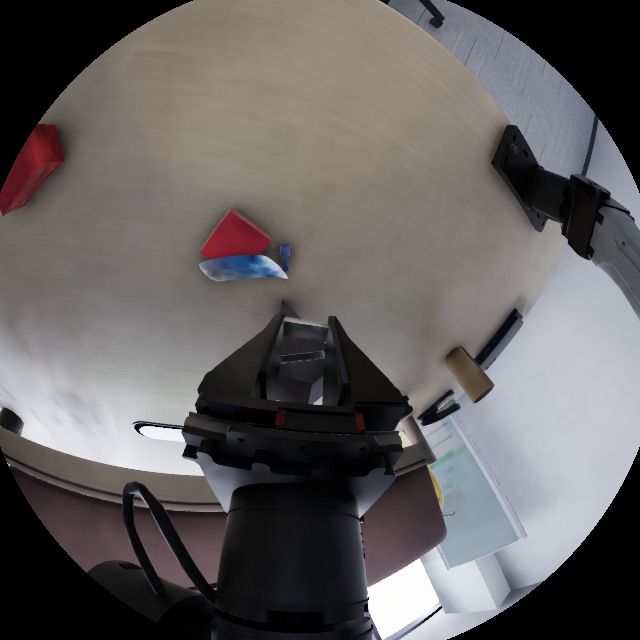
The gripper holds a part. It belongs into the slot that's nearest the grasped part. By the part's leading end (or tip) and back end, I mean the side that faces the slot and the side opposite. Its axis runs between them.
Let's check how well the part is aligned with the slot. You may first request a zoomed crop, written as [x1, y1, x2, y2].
[240, 320, 340, 420]
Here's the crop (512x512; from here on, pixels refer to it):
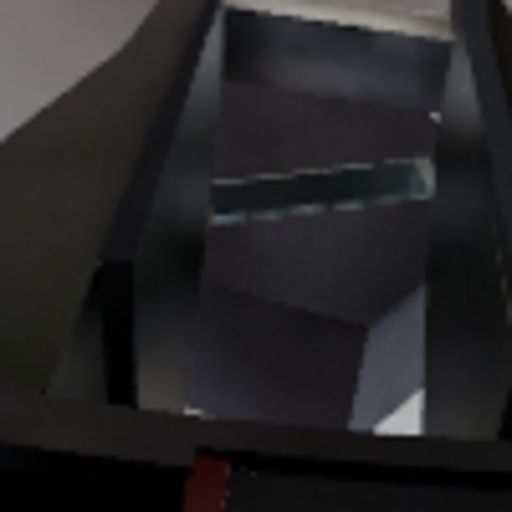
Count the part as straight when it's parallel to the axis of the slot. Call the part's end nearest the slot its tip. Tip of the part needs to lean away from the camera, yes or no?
Yes
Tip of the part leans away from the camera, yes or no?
No
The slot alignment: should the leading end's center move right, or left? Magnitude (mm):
0 mm
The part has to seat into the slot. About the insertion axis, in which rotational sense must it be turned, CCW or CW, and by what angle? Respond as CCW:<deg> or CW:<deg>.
CCW:22.0
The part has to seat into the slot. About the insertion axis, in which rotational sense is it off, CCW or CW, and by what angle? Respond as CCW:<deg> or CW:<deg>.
CW:22.0
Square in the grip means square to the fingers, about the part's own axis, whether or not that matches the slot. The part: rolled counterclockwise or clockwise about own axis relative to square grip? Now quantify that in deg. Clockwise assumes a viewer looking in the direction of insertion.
clockwise, 4.2°
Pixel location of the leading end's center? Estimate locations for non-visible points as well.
[334, 83]
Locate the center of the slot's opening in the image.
[319, 190]
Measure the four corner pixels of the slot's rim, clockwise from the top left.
[206, 185], [415, 160], [430, 194], [216, 222]
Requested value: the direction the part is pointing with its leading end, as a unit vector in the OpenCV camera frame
[-0.14, 0.85, 0.50]
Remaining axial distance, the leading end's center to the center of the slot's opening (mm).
20 mm
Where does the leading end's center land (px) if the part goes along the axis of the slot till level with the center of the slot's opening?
[319, 190]
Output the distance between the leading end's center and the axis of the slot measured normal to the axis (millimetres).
0 mm
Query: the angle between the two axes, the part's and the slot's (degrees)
6.6°
